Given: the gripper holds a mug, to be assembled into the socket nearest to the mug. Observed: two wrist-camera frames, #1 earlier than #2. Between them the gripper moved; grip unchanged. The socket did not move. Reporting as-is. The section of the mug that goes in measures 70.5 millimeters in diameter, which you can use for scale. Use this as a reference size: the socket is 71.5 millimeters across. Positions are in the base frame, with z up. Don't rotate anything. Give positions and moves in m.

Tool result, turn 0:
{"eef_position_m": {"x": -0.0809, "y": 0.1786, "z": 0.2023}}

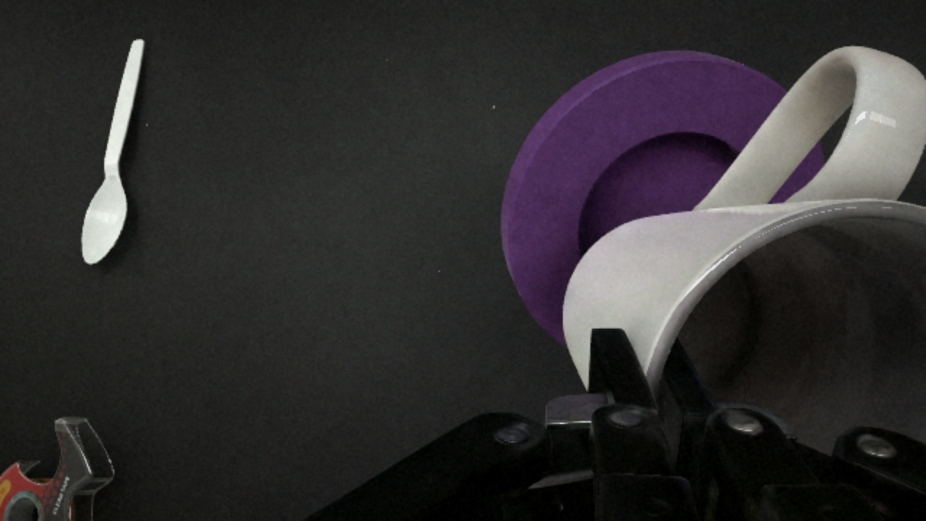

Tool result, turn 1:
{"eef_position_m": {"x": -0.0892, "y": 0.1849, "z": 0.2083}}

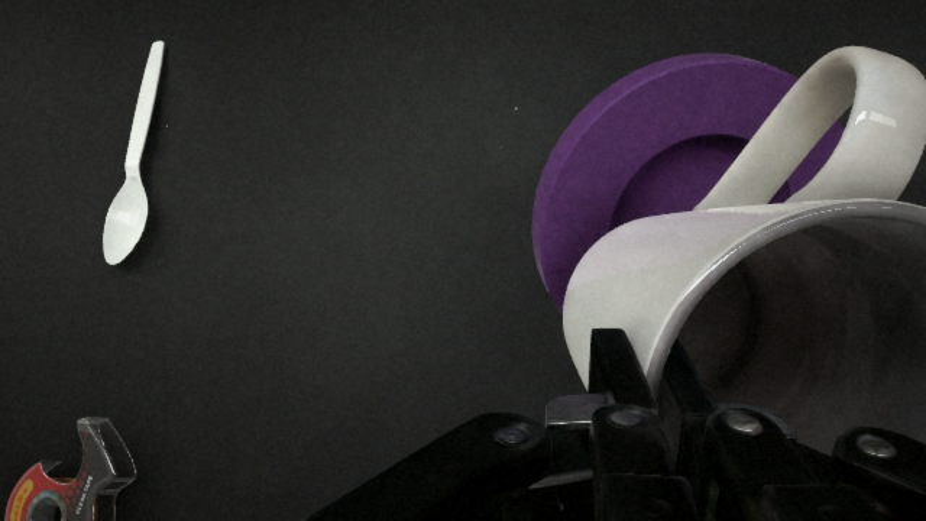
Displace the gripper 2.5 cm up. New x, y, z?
{"x": -0.0892, "y": 0.1849, "z": 0.2333}
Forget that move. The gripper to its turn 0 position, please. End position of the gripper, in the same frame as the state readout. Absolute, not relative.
{"x": -0.0809, "y": 0.1786, "z": 0.2023}
